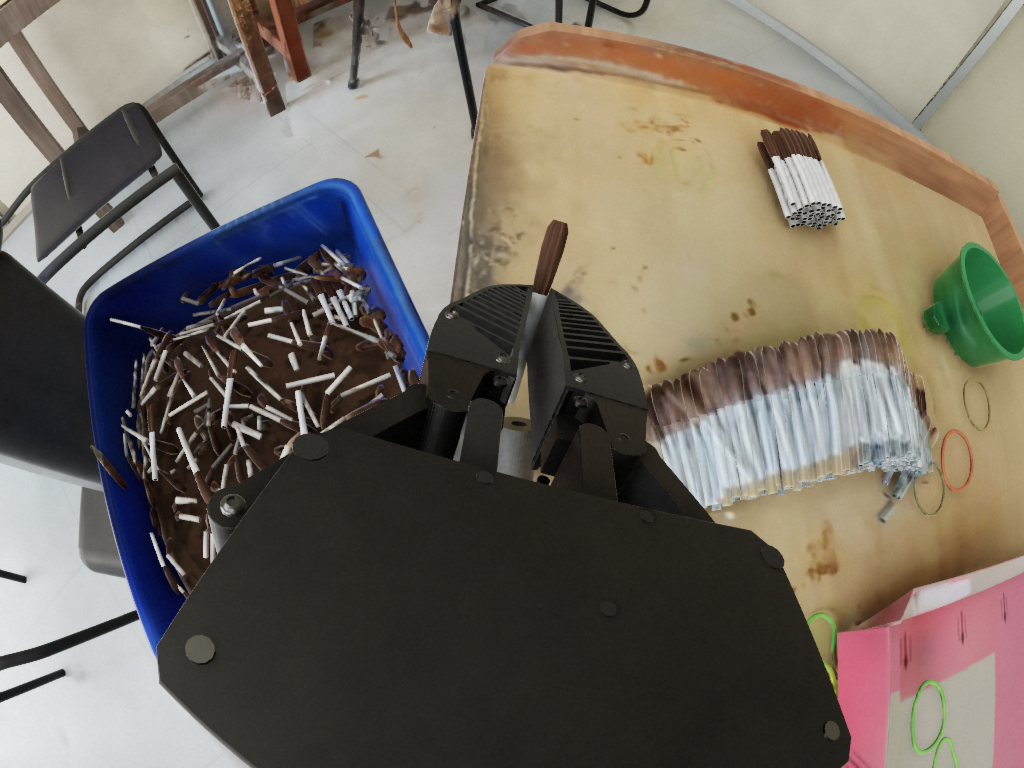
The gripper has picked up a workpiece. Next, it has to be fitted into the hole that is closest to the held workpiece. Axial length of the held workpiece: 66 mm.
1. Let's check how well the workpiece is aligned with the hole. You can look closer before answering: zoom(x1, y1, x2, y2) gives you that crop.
zoom(450, 310, 580, 440)
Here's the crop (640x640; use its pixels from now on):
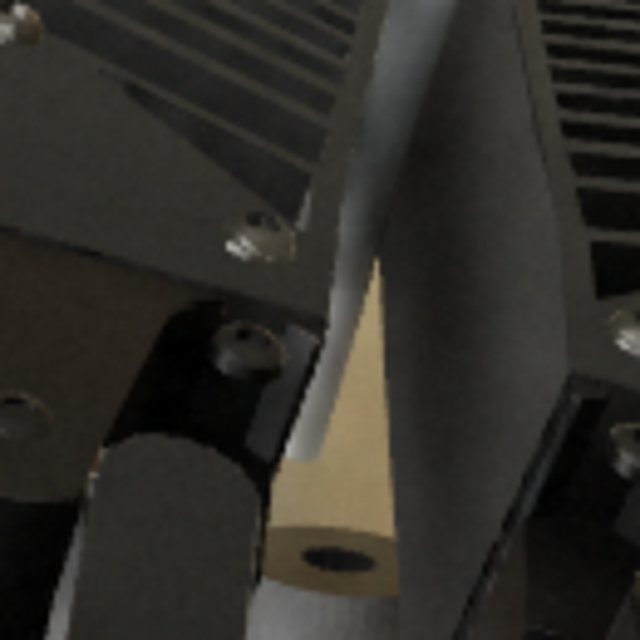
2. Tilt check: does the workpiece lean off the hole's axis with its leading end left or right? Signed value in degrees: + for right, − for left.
-9
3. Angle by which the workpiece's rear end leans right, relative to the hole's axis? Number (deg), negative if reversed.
9
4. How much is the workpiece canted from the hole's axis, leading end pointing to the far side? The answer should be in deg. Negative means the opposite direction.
1
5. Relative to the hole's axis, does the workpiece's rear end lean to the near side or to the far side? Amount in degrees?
near side, 1 degree
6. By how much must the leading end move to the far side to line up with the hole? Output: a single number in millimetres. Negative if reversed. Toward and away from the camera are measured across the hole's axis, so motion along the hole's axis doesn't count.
4
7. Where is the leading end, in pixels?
[288, 450]
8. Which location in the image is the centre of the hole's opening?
[338, 560]
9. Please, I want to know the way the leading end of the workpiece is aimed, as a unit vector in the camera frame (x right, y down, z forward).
[-0.26, 0.93, 0.24]
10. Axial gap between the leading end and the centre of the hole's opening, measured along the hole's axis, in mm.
9 mm
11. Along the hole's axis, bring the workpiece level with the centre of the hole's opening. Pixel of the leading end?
[275, 567]
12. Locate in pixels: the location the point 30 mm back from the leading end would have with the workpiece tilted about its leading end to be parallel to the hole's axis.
[337, 42]
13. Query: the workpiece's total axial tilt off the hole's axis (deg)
9 degrees
